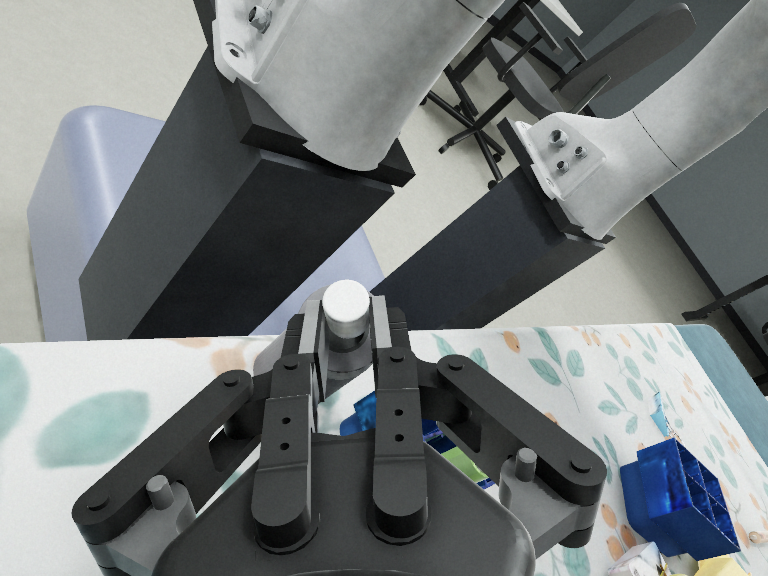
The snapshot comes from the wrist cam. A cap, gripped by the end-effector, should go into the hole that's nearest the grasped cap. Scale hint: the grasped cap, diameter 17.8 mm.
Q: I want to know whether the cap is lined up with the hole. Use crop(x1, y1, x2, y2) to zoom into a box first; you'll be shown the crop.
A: crop(290, 280, 390, 380)
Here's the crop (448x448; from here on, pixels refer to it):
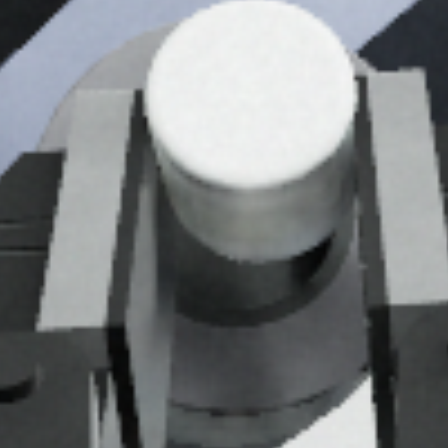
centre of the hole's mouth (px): [235, 207]
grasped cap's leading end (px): [262, 171]
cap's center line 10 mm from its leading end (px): [255, 127]
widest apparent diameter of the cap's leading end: 196 px
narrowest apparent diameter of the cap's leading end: 179 px
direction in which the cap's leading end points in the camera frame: [0.00, 0.44, 0.90]
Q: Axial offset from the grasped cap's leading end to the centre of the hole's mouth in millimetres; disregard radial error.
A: Unclear when looking along the axis: about 0 to 18 mm. A side view would help.
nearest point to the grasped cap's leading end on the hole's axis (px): [244, 177]
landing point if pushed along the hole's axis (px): [253, 202]
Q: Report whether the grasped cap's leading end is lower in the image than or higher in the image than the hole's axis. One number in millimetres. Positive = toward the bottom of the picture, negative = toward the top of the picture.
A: -0.6
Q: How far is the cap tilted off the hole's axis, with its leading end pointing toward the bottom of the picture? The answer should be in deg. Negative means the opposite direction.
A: 7
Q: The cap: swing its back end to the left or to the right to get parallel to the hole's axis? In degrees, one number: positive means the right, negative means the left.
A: 8
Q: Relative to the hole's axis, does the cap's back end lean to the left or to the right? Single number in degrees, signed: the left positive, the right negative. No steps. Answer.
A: 8
